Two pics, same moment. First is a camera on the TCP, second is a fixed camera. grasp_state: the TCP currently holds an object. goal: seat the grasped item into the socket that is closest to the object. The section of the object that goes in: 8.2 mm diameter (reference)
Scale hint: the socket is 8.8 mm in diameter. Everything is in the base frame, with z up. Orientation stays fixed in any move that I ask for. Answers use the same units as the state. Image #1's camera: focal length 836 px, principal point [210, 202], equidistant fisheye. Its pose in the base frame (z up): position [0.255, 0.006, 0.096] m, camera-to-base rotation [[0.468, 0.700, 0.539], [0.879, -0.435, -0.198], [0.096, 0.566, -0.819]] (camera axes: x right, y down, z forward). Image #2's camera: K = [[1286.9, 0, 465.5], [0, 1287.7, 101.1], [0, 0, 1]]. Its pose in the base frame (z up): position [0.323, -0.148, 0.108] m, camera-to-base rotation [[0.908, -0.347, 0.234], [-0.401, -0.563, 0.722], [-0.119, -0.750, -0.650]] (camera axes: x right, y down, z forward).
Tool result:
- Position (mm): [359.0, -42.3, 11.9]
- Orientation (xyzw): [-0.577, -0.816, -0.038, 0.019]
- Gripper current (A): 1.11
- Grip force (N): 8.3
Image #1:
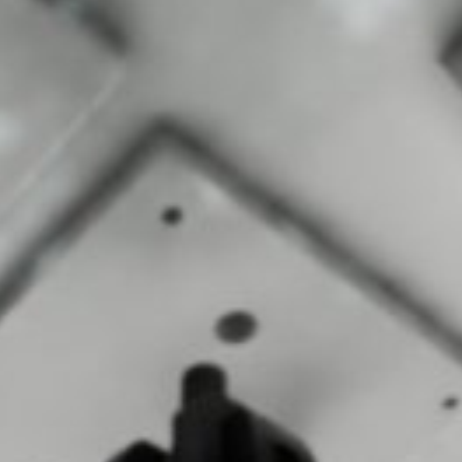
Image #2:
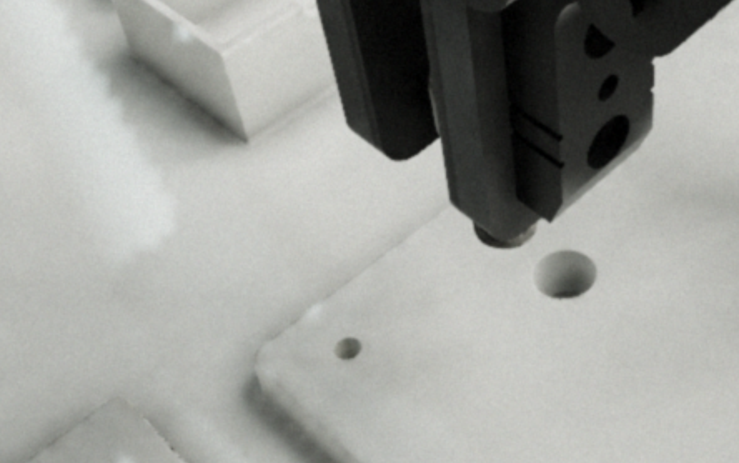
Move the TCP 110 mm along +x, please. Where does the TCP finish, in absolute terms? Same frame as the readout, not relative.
[469.0, -42.3, 11.9]
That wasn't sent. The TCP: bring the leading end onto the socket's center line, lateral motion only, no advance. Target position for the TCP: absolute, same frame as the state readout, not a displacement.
[368.3, -37.7, 11.9]
